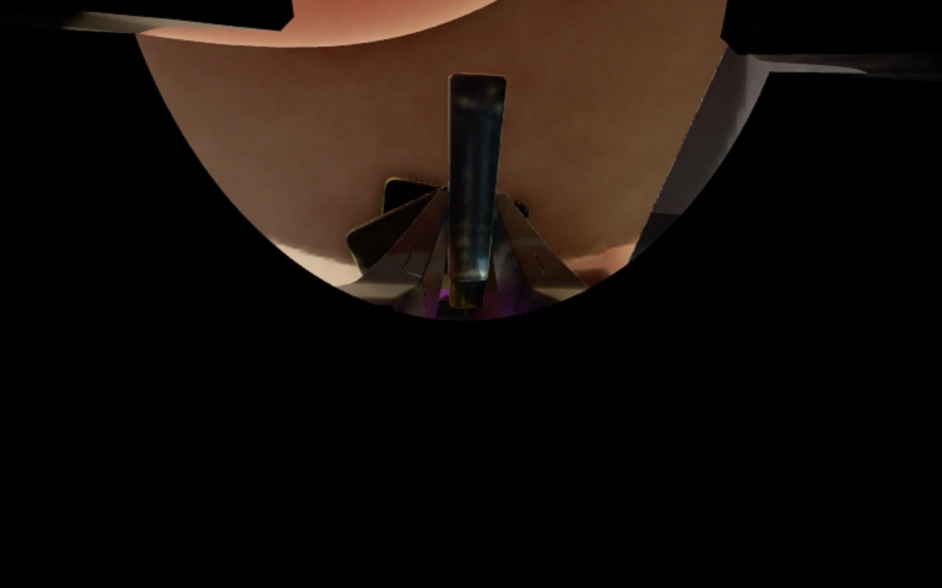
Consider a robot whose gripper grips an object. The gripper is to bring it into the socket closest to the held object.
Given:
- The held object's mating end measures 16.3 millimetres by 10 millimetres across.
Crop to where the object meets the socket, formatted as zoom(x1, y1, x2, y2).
zoom(390, 130, 580, 320)
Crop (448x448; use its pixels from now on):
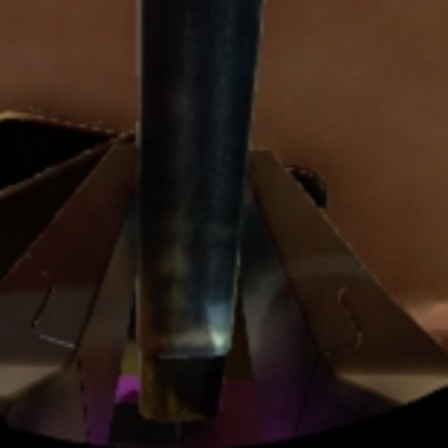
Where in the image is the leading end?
(179, 408)
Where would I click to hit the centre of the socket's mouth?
(136, 423)
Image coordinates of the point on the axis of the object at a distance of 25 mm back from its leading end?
(185, 303)
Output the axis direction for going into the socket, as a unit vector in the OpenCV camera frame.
[-0.04, 0.77, 0.64]
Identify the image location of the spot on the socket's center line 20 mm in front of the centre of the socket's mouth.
(135, 343)
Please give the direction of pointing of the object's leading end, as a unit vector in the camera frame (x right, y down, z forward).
[-0.05, 0.78, 0.62]
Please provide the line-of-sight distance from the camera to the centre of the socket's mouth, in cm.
14.9 cm
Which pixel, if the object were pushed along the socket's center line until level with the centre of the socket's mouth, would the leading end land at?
(179, 416)
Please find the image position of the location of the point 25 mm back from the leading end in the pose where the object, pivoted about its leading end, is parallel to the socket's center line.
(183, 305)
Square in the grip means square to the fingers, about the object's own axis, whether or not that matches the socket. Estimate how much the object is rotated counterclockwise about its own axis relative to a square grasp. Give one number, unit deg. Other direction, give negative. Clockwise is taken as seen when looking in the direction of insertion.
3
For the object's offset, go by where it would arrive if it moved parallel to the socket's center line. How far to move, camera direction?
2.0 mm toward the camera.
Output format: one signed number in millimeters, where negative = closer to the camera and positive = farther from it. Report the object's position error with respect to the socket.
2.0
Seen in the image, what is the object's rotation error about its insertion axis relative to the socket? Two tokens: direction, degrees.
anticlockwise 5
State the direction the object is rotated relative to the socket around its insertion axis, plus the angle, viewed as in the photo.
counterclockwise, 5°
